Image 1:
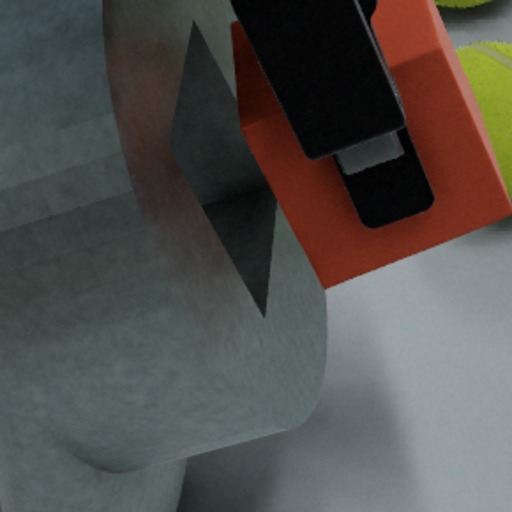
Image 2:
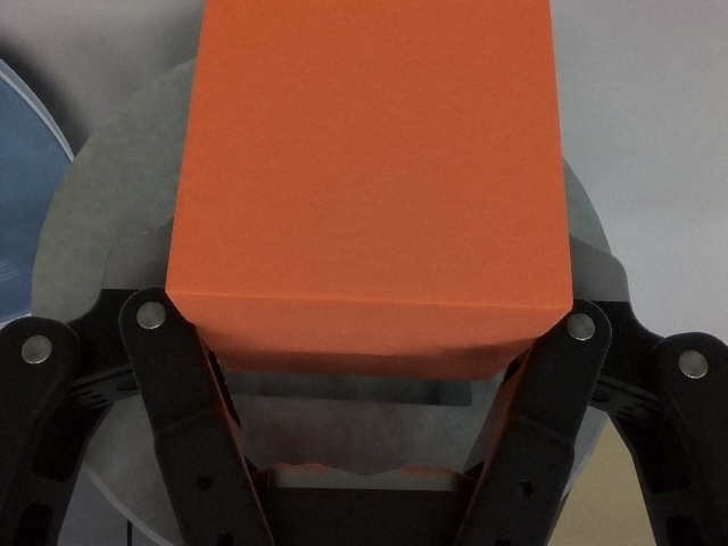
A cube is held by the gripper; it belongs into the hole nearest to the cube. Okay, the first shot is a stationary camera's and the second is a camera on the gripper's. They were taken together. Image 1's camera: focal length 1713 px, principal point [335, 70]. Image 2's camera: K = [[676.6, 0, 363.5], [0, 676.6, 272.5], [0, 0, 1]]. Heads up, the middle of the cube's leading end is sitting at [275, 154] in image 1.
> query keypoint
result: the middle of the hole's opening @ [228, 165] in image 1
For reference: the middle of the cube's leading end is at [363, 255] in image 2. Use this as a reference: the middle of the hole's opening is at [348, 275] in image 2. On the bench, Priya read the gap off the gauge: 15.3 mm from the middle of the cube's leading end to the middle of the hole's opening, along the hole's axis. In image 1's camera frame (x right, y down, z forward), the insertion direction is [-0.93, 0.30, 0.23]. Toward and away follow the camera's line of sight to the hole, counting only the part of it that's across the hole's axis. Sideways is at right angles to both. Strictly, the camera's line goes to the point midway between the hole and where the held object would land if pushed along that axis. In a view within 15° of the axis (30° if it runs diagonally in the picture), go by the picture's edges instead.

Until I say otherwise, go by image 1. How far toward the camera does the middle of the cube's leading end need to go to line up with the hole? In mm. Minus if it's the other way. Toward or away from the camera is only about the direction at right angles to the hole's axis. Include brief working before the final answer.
Image 1: leading end at [275, 154], hole at [228, 165]
Image 2: leading end at [363, 255], hole at [348, 275]
Let g be the gap along the axis, d the offset away from image 1's camera, and s the offset downward in image 1
s ≈ 0.8 mm
In image 1 it looks 14.3 mm out along the axis: 0.95 g + 0.31 d = 14.3
In image 2 it looks 1.1 mm across the axis (right is positive): -0.98 d + 0.19 s = 1.1
Solving: g = 15.4 mm, d = -1.0 mm
Answer: -1.0

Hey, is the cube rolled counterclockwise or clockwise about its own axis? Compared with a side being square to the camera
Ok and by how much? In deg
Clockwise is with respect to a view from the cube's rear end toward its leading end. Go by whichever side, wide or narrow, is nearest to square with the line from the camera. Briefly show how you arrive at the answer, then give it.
Across its leading end, its midline runs from [233, 72] to [314, 230]
Square to the camera, that would run from [237, 58] to [313, 250]
So it's rolled about 31° counterclockwise
Answer: counterclockwise, 31 deg

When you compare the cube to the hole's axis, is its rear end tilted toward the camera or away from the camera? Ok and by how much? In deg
away, 7 deg

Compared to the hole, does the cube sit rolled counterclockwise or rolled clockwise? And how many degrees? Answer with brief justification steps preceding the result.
Across its leading end, its midline runs from [233, 72] to [314, 230]
Matched to the hole, that would run from [233, 73] to [314, 229]
So it's rolled about 1° clockwise
Answer: clockwise, 1 deg

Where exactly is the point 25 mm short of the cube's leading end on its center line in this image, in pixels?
[353, 122]

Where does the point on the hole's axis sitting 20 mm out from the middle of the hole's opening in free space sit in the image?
[290, 146]

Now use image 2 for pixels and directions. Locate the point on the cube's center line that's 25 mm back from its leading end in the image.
[367, 211]

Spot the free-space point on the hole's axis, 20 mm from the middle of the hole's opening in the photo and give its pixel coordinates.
[361, 248]

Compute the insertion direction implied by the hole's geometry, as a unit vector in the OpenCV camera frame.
[-0.18, 0.34, 0.93]

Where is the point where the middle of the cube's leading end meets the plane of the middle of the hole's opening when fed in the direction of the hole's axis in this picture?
[353, 275]

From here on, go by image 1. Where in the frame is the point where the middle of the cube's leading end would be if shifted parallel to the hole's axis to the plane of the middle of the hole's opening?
[228, 168]
